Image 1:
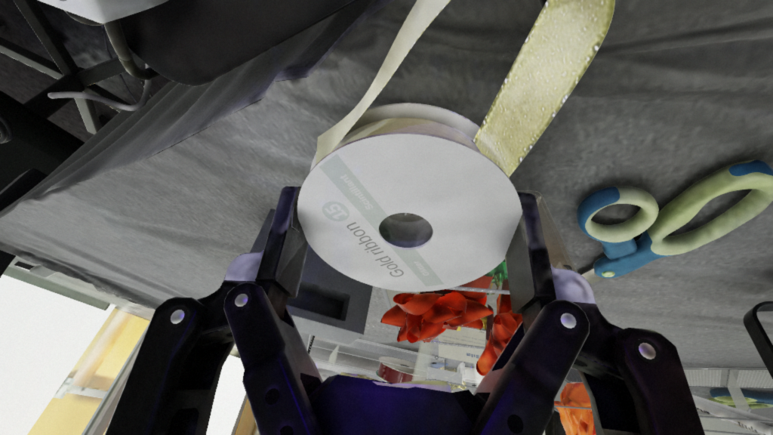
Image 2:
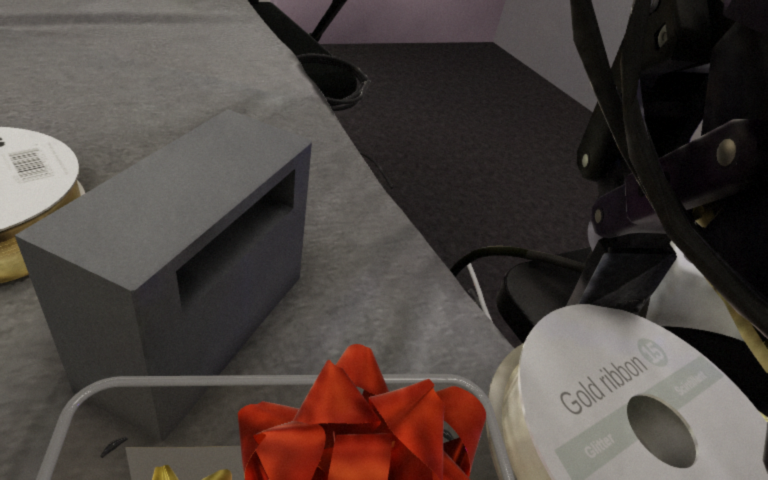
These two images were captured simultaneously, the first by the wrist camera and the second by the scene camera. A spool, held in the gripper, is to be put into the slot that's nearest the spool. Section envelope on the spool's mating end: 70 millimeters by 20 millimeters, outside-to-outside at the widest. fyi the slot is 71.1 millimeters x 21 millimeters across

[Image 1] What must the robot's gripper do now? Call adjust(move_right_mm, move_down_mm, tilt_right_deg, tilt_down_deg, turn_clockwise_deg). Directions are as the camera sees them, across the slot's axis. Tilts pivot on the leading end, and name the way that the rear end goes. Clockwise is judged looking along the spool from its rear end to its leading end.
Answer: adjust(-21.8, -15.7, 5, 11, 0)
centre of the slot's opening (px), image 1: [303, 295]
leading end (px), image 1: [377, 269]
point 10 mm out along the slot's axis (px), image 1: [306, 290]
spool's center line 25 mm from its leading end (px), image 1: [393, 238]
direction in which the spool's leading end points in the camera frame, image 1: [-0.29, 0.67, 0.69]
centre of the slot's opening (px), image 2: [244, 234]
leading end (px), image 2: [503, 380]
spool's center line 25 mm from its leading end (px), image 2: [584, 419]
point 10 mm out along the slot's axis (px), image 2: [268, 244]
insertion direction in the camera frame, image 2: [-0.91, -0.37, 0.20]
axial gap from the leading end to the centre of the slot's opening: 100 mm
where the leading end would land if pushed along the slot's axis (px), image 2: [200, 247]
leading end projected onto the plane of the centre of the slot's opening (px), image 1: [330, 319]

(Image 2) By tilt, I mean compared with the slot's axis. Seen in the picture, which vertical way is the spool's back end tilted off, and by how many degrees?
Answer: Down, 2°

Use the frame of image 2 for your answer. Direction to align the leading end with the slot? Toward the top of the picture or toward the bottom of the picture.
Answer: up
